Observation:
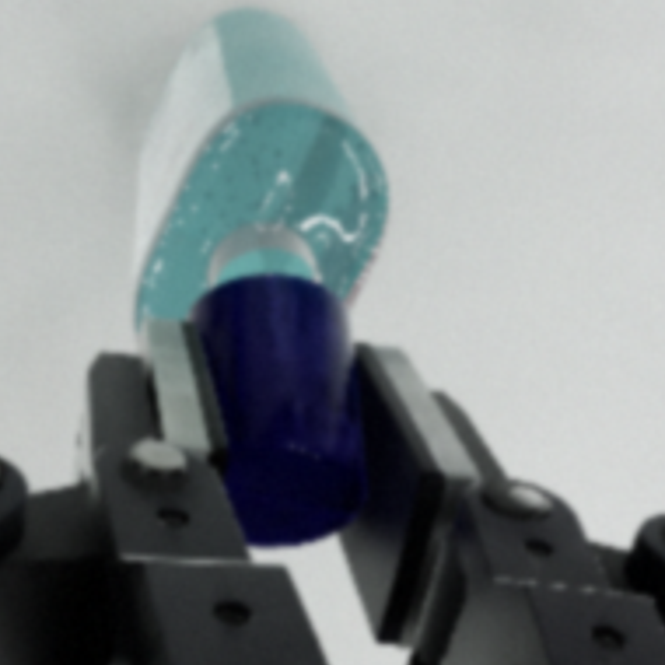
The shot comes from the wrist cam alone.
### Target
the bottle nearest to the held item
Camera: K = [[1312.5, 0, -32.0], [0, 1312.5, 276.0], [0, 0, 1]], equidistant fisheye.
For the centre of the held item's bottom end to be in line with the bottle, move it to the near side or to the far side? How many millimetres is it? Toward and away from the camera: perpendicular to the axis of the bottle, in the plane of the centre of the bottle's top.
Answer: near side, 2 mm

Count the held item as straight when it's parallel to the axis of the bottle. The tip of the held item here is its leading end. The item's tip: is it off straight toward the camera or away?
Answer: Toward, by 27°.

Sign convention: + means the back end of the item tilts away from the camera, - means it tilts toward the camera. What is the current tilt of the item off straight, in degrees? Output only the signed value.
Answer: +27

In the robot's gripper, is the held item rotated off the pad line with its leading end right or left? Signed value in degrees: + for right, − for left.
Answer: 2

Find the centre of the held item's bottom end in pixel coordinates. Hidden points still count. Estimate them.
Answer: [268, 328]

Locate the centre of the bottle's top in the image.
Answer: [260, 274]

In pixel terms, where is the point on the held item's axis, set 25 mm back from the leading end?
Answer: [270, 490]

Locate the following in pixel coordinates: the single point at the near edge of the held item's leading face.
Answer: [252, 272]

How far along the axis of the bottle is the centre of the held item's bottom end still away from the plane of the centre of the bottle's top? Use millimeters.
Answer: 15 mm

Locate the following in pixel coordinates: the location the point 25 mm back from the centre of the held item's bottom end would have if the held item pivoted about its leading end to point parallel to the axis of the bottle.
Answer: [282, 413]

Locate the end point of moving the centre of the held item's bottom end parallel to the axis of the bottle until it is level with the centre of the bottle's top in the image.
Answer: [260, 287]
